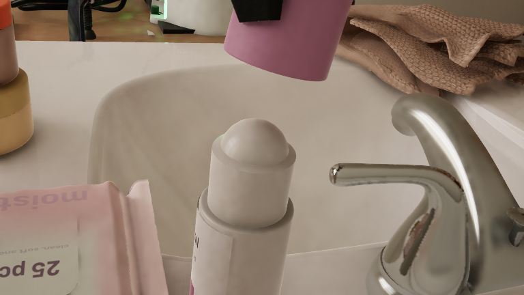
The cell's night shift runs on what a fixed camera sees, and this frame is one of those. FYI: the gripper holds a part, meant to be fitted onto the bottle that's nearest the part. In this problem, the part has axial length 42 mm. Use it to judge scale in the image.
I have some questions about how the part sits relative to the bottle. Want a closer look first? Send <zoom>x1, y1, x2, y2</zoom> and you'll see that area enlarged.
<zoom>200, 0, 420, 220</zoom>
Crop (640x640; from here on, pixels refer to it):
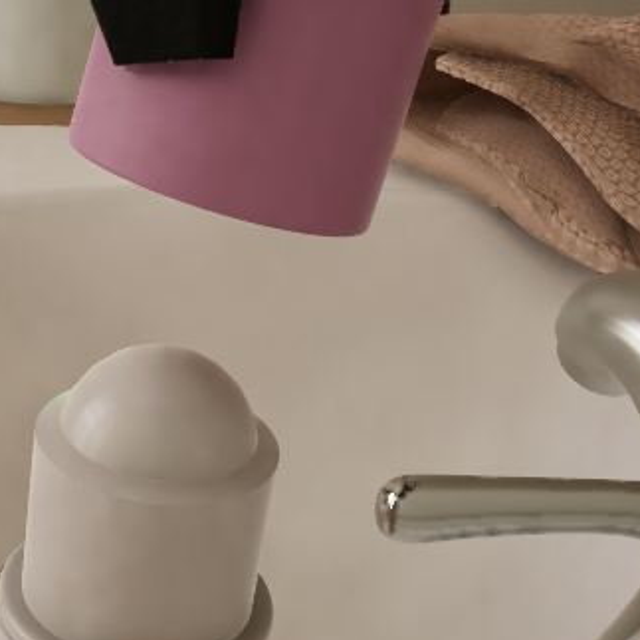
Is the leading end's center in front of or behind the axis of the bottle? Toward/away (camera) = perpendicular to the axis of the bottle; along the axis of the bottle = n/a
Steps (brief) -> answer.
Leading end at (218, 181), bottle at (169, 356)
Gap along the axis ≈ 19.8 mm
Pushed straight on, it lands at (196, 332)
Its miss has a component of 26.7 px away from the viewer
Scale that way ≈ 3.63 px/mm
Offset = 26.7 / 3.63 = 7.4 mm
Answer: Behind
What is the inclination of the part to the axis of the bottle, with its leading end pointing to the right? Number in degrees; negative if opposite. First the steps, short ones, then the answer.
Leading end at (218, 181)
20 mm back along its center line: (270, 11)
If it were straight, that would be at (243, 10)
The difference has a component of 27.4 px to the right
At about 8.97 px/mm, that's 27.4 / 8.97 = 3.1 mm
Its top leans asin(3.1 / 20) = 9° that way, so its leading end points to the left
Answer: -9
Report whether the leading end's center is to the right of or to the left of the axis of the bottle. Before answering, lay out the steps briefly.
Leading end at (218, 181), bottle at (169, 356)
Gap along the axis ≈ 19.8 mm
Pushed straight on, it lands at (196, 332)
Its miss has a component of 23.7 px to the right
Scale that way ≈ 8.2 px/mm
Offset = 23.7 / 8.2 = 2.9 mm
Answer: Right
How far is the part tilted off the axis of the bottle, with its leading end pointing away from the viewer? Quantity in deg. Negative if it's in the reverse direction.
-9
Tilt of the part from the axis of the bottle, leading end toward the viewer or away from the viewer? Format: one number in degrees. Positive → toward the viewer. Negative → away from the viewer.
9
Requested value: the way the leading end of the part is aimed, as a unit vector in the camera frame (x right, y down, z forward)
[-0.28, 0.90, 0.34]
